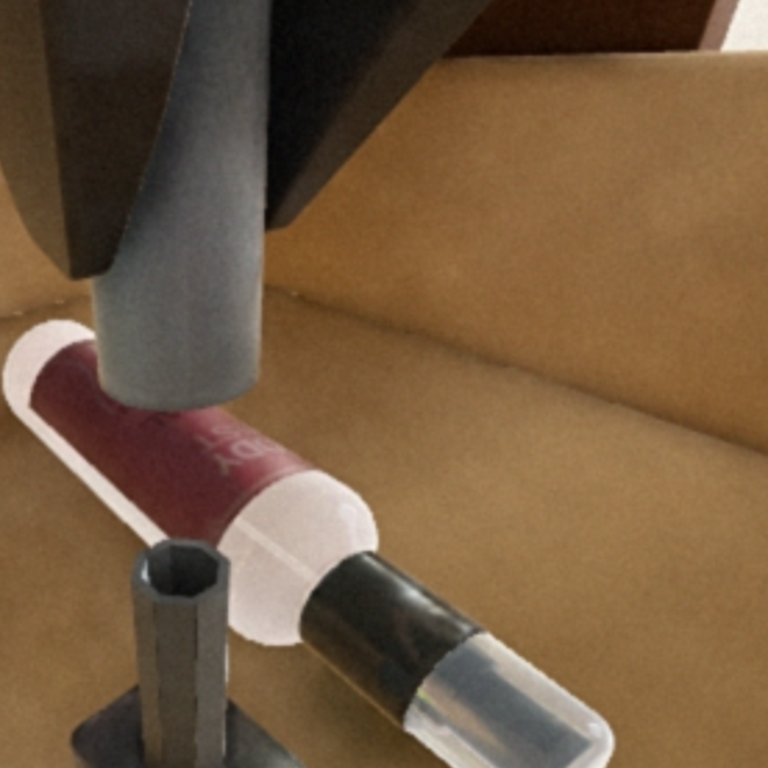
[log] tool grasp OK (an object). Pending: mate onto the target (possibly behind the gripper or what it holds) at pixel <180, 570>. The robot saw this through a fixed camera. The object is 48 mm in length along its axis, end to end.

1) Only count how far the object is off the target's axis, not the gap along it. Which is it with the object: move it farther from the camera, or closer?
Move it closer to the camera, 3.3 mm.

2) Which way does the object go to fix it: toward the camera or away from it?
Toward the camera, 3.3 mm.
